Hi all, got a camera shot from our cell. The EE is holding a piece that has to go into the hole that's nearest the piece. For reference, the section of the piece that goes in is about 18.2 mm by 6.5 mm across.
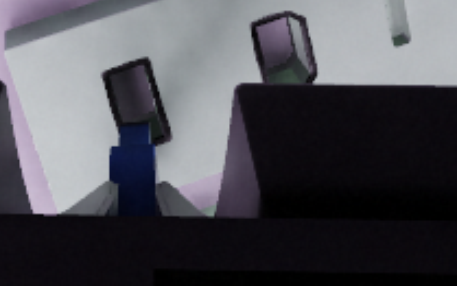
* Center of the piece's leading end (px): (138, 155)
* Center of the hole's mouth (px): (137, 107)
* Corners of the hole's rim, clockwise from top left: (108, 75), (144, 63), (165, 137), (130, 149)
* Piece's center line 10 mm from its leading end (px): (137, 190)
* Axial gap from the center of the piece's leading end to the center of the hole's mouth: 0.5 cm
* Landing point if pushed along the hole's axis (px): (134, 141)
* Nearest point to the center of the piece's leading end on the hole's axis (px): (141, 120)
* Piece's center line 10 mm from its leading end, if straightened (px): (147, 186)
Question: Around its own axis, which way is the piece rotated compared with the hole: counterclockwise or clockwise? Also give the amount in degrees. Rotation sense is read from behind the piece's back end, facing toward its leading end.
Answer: Clockwise, 8°
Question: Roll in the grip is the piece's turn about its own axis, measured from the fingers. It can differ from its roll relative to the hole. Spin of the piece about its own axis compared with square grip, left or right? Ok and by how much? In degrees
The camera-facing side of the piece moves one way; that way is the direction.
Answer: Left, 7°
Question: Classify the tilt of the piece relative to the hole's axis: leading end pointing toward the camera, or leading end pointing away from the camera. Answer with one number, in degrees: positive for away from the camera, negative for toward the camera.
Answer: -1
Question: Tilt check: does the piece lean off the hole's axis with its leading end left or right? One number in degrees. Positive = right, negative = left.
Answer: 12
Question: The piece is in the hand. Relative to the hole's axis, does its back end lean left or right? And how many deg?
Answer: Left, 12°
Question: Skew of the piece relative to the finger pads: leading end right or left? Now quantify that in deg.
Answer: 0°
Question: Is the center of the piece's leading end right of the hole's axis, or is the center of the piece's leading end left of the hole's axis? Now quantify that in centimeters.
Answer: Left, 0.3 cm
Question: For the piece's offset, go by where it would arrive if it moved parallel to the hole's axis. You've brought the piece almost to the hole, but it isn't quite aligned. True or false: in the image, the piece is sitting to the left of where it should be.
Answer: True
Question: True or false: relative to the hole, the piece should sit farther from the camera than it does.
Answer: False
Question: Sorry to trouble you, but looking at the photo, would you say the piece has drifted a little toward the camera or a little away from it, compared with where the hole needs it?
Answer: away
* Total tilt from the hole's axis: 13°
